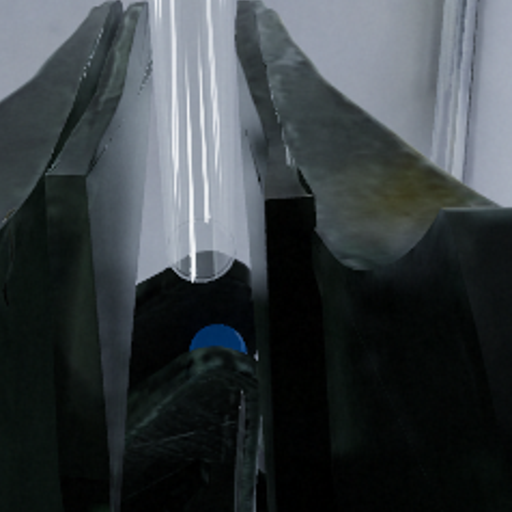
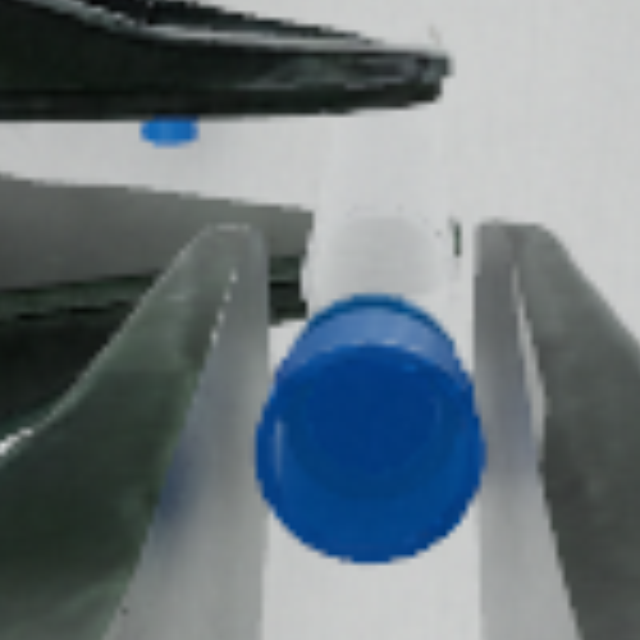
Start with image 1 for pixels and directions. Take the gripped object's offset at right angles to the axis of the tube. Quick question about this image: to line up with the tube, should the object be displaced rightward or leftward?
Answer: It should be displaced leftward.
